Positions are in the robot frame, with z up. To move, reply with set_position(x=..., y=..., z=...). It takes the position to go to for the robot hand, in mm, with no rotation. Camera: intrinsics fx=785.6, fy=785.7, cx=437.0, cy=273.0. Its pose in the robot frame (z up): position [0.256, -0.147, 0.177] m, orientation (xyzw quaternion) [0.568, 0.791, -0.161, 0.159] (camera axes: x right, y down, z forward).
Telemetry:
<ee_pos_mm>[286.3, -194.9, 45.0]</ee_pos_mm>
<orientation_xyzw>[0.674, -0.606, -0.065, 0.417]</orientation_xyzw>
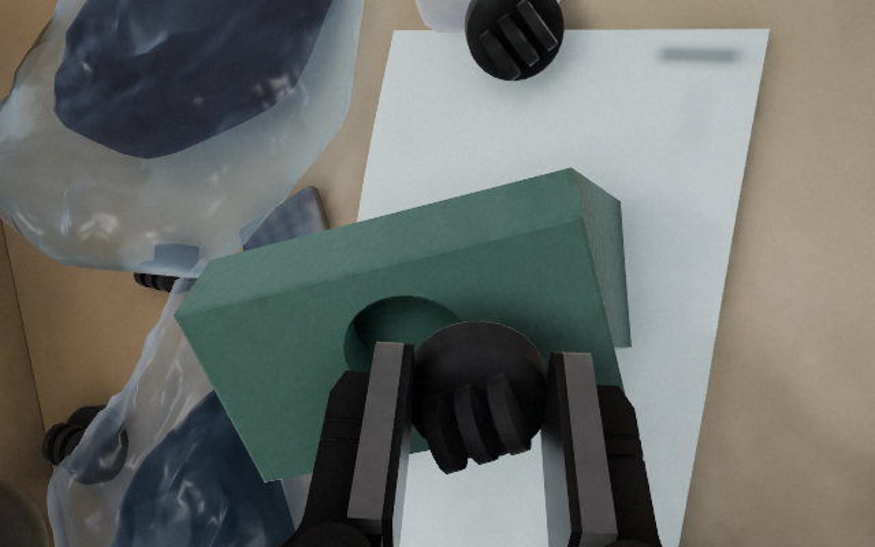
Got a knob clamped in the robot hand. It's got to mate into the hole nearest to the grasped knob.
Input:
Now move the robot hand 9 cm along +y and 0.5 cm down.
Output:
set_position(x=286.3, y=-104.9, z=40.0)
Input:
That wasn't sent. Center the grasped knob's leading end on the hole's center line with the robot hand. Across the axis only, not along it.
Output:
set_position(x=293.0, y=-207.5, z=49.1)
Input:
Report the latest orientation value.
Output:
[0.674, -0.606, -0.065, 0.417]
